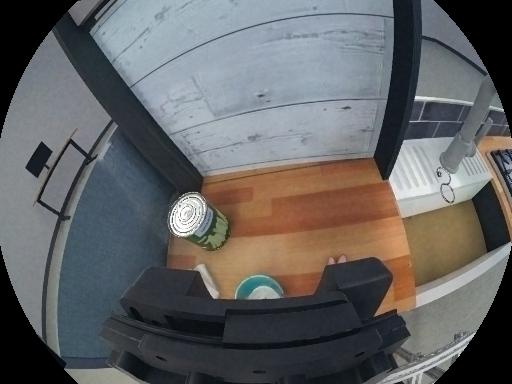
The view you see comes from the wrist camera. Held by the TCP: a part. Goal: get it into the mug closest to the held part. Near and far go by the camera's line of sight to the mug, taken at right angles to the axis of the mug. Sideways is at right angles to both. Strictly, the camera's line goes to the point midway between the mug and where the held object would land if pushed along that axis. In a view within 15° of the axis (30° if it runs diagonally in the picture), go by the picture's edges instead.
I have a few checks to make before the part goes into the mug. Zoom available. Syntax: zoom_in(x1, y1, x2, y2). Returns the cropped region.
zoom_in(220, 240, 330, 350)
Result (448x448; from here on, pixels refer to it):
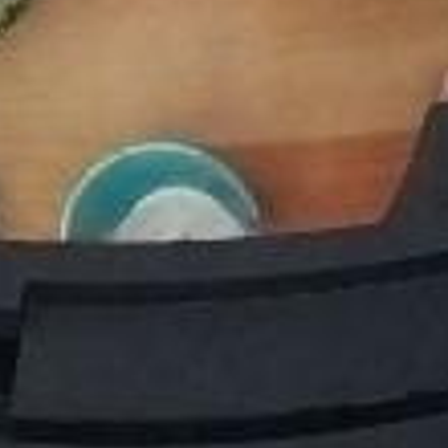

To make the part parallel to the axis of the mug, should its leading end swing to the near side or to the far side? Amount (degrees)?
Hard to tell from this view: somewhere between 24° to the near side and 7° to the far side. I'd look again from closer, or from another side.

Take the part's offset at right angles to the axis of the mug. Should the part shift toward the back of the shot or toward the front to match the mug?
Toward the back

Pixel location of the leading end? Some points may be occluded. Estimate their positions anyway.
(178, 238)

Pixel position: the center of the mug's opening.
(157, 242)

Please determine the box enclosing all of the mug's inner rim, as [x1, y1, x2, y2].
[65, 148, 255, 335]

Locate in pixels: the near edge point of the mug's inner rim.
(254, 224)

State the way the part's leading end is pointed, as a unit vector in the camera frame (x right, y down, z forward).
[0.04, 0.46, 0.89]

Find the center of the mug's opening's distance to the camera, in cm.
21.6 cm

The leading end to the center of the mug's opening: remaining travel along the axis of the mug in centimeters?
Hard to tell from this far: roughly 0.00 to 2.30 cm. A closer look would settle it.

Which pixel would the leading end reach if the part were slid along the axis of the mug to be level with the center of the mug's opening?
(183, 237)
